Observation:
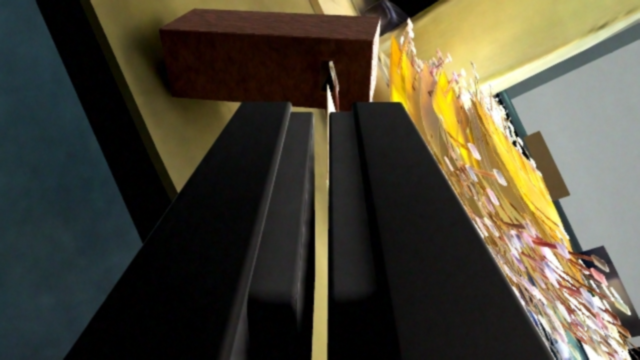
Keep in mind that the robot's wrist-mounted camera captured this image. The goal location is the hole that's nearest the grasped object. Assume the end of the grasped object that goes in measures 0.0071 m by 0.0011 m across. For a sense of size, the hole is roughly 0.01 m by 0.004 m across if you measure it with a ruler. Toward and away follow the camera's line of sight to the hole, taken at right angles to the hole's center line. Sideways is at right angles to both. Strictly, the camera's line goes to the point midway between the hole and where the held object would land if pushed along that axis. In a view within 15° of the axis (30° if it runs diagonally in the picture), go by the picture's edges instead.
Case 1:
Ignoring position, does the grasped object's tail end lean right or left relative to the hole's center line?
right
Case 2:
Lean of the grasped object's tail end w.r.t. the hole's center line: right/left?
right
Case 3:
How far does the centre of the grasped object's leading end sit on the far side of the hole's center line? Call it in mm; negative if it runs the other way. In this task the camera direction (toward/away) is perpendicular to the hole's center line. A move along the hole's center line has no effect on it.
-2.7
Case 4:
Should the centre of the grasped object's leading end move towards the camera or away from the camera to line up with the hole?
away
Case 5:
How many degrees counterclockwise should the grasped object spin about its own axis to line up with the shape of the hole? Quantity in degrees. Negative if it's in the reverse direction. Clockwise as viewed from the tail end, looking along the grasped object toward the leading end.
-15
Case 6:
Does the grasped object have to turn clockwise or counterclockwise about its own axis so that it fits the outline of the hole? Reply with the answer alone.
clockwise
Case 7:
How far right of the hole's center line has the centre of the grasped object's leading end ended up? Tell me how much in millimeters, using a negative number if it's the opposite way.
1.3
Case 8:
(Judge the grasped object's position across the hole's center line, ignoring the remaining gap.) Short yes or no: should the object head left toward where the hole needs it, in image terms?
Yes
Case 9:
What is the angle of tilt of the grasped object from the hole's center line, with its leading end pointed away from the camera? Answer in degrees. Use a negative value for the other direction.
4
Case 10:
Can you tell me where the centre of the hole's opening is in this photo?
[327, 76]
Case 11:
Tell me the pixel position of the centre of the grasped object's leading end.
[333, 72]
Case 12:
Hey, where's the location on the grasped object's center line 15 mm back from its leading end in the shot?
[334, 91]
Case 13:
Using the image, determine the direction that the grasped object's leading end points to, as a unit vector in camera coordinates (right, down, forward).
[0.00, -0.55, 0.84]
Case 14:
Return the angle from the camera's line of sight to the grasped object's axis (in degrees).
20
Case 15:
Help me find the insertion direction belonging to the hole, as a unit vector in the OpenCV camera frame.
[0.18, -0.54, 0.82]
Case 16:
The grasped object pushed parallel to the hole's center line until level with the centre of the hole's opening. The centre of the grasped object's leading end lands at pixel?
[334, 70]
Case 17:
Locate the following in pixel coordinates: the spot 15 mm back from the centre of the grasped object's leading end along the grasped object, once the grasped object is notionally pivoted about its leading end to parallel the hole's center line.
[325, 91]
